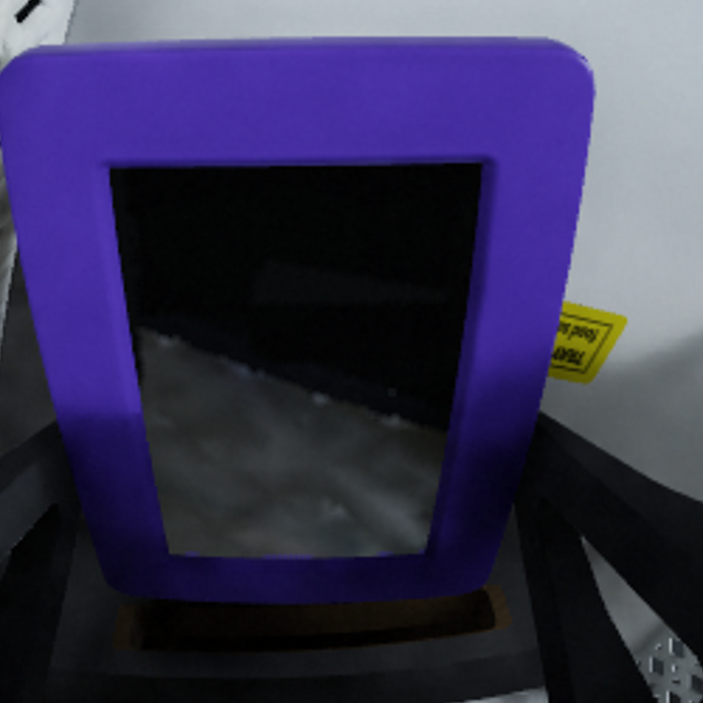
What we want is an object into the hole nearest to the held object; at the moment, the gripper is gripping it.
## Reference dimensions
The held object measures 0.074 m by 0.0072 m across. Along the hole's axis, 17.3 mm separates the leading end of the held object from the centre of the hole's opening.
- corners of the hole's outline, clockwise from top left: [133, 605], [486, 587], [498, 628], [126, 648]
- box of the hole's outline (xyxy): [126, 587, 498, 648]
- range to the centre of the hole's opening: 16.1 cm
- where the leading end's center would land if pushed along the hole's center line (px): [298, 633]
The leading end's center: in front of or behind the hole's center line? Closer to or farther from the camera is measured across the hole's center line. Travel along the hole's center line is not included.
in front
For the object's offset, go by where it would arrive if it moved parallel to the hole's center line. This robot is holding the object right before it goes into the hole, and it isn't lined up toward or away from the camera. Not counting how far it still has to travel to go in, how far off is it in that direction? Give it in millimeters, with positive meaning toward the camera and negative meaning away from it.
+1.7 mm
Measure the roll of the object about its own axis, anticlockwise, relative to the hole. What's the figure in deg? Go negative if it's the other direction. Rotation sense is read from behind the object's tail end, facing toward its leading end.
-2
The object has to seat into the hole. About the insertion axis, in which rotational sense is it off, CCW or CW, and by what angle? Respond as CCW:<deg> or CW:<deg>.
CW:2
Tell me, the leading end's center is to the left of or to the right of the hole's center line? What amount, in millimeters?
3.2 mm left
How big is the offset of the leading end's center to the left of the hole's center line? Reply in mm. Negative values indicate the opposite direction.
+3.2
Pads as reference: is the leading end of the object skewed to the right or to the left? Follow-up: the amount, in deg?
1 degree right
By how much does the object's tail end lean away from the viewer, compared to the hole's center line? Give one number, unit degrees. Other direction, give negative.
-1
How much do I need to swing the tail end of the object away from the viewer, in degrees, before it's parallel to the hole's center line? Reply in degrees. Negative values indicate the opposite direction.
+1
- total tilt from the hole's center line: 2 degrees
